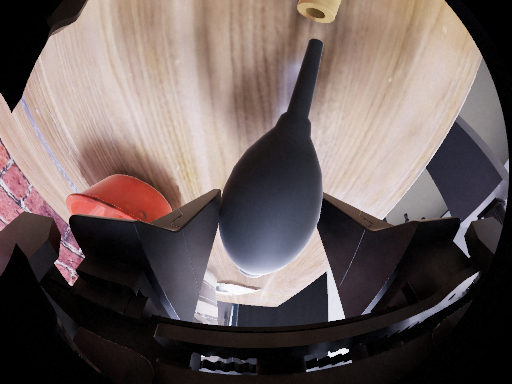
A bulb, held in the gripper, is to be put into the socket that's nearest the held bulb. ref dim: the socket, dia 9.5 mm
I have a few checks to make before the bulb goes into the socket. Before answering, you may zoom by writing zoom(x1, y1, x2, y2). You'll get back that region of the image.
zoom(260, 0, 400, 140)
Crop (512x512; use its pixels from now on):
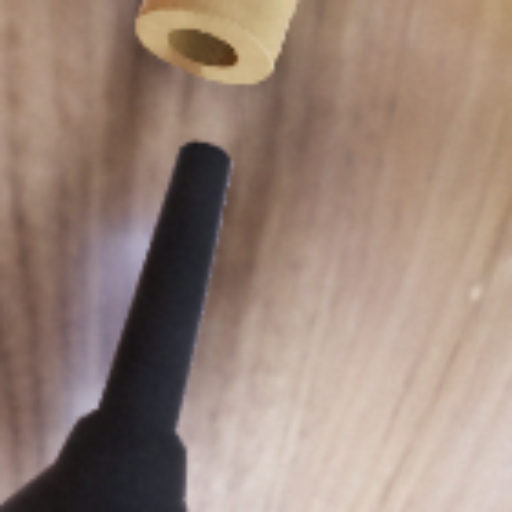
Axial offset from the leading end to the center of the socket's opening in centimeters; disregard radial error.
1.65 cm
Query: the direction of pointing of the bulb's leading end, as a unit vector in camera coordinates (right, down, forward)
[0.21, -0.86, -0.47]
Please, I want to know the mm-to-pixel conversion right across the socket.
7.9
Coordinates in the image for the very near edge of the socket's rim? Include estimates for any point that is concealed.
[207, 32]
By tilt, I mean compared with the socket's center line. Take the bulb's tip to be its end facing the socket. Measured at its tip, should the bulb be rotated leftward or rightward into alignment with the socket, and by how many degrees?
Rightward, 6°
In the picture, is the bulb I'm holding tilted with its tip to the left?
Yes
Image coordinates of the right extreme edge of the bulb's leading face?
[234, 157]
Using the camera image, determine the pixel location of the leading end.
[207, 149]
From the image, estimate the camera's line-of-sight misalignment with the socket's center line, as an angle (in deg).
61 degrees
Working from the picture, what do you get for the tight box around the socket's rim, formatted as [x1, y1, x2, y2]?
[167, 28, 238, 67]
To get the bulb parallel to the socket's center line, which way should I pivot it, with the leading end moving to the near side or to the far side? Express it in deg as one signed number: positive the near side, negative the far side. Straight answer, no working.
-2
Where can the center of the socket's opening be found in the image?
[202, 48]
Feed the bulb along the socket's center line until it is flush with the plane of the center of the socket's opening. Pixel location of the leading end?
[245, 49]
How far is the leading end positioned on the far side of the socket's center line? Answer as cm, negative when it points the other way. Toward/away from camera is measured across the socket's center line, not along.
-0.42
